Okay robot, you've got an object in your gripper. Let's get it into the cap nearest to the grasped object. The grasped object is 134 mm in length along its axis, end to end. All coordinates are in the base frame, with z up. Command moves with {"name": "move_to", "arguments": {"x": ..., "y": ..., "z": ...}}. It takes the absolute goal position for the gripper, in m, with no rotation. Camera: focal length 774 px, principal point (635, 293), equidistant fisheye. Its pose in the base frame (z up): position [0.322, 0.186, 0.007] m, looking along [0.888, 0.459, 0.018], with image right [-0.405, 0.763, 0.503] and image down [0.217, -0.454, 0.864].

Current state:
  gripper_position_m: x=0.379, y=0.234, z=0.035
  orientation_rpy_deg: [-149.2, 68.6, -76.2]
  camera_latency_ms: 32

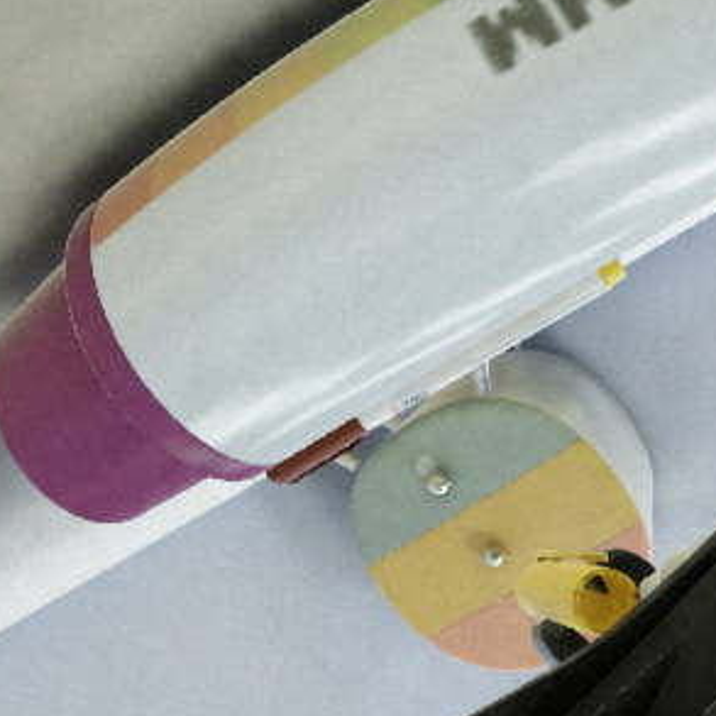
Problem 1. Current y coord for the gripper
0.234 m
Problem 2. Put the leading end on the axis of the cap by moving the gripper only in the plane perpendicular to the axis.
{"name": "move_to", "arguments": {"x": 0.379, "y": 0.231, "z": 0.034}}
